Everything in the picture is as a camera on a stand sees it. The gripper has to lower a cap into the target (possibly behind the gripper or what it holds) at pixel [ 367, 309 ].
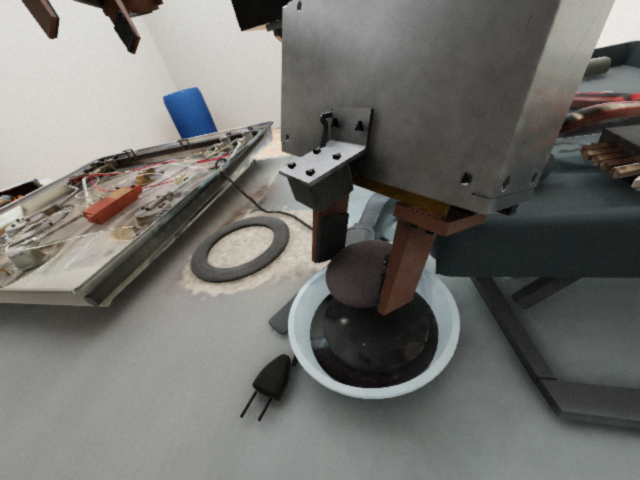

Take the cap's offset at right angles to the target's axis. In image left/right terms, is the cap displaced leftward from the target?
No

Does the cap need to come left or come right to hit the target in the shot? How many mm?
Left, 3.1 mm

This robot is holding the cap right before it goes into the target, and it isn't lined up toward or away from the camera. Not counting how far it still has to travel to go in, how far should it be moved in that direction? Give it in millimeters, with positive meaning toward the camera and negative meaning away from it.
+20.3 mm

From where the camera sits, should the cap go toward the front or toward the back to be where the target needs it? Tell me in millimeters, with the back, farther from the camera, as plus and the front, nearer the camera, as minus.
-20.3 mm

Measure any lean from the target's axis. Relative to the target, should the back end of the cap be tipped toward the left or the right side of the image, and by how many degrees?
Toward the right side, 6 degrees

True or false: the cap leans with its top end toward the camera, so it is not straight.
True
